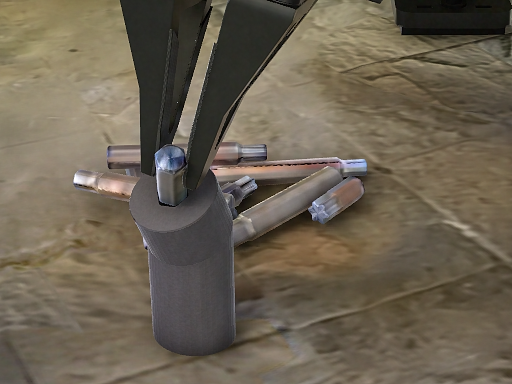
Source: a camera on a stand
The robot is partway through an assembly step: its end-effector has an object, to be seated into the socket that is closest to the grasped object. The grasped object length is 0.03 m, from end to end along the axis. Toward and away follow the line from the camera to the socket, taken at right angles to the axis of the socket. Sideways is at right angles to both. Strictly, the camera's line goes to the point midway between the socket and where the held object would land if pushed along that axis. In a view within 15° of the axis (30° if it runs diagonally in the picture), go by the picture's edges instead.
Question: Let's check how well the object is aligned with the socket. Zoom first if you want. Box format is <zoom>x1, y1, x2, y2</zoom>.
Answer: <zoom>90, 100, 240, 250</zoom>
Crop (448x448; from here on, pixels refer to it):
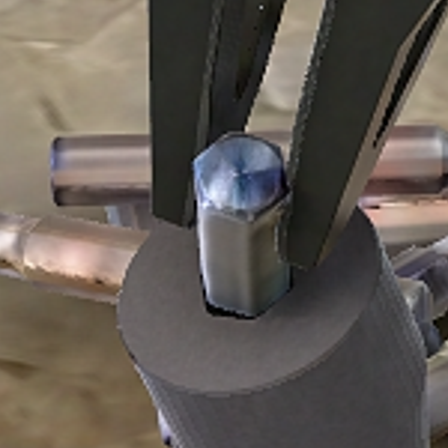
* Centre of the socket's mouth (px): (247, 281)
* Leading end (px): (245, 276)
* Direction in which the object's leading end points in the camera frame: [-0.05, 0.38, 0.92]
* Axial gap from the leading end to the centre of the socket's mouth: 2 mm
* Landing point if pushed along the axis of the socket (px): (250, 285)
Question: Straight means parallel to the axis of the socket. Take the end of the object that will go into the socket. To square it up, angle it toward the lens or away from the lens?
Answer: Toward the lens
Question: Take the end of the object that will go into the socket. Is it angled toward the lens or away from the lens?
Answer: Away from the lens
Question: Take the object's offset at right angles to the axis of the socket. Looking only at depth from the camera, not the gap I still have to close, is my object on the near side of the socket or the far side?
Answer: It's on the near side.
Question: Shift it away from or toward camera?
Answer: Away
